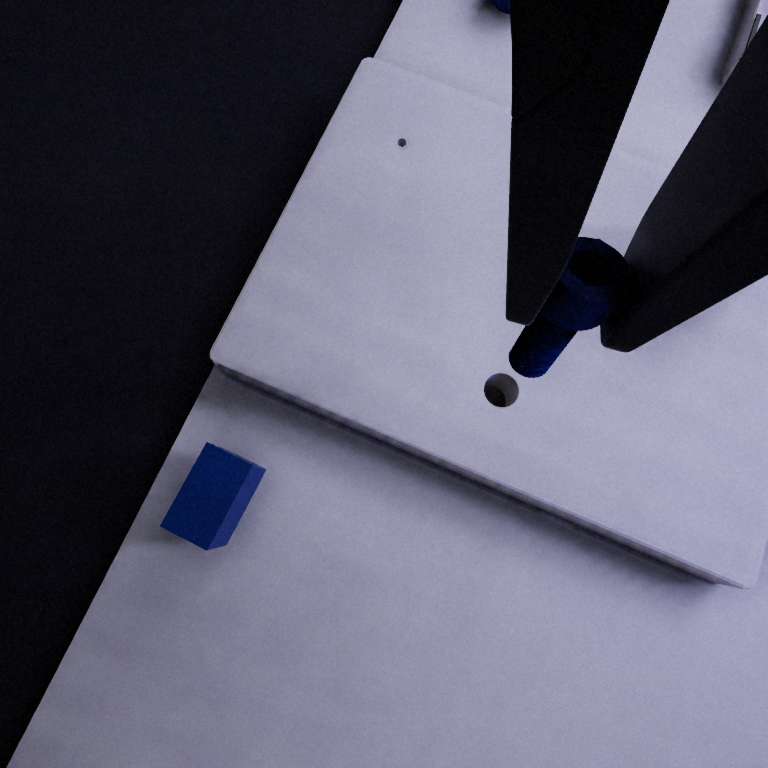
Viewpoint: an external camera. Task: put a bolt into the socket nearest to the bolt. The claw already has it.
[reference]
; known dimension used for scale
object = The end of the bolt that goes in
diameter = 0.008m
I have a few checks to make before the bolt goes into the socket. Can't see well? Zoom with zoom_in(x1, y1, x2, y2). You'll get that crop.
zoom_in(380, 280, 620, 520)
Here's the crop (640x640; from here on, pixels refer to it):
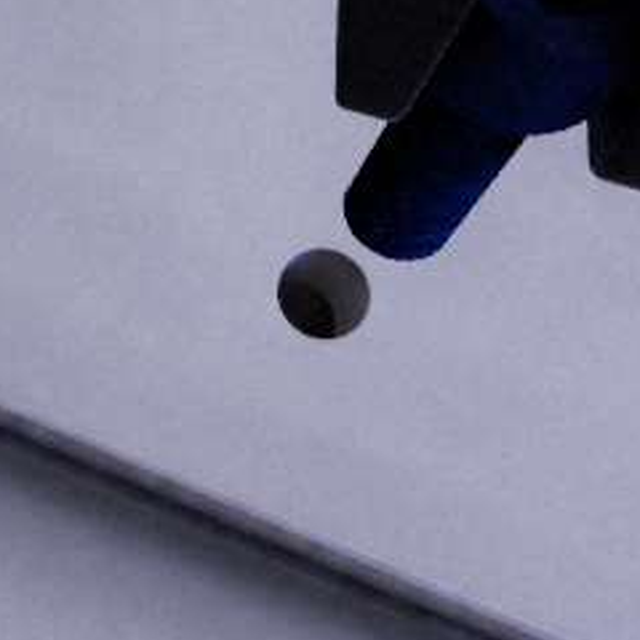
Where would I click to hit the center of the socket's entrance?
(323, 293)
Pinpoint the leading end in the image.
(395, 217)
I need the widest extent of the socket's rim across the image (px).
92
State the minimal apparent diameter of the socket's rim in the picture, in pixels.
87
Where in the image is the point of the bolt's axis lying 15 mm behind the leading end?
(473, 102)
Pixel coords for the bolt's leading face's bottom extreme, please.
(403, 266)
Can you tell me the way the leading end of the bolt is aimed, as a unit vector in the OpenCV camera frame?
[-0.10, 0.46, 0.88]
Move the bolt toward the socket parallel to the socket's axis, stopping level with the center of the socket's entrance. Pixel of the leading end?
(293, 312)
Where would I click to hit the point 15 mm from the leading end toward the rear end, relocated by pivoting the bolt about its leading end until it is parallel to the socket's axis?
(461, 155)
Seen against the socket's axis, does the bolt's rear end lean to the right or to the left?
right
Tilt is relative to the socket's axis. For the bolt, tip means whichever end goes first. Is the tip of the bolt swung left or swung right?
It's swung left.
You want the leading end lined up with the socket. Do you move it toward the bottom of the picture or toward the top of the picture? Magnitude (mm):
2 mm up
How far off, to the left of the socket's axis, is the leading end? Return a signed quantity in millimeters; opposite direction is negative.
3
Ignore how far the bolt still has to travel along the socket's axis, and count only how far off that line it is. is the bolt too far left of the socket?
yes
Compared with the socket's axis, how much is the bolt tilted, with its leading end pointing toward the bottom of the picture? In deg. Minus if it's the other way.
15
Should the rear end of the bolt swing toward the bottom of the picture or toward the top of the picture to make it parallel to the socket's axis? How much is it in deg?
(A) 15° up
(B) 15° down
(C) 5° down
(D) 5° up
B
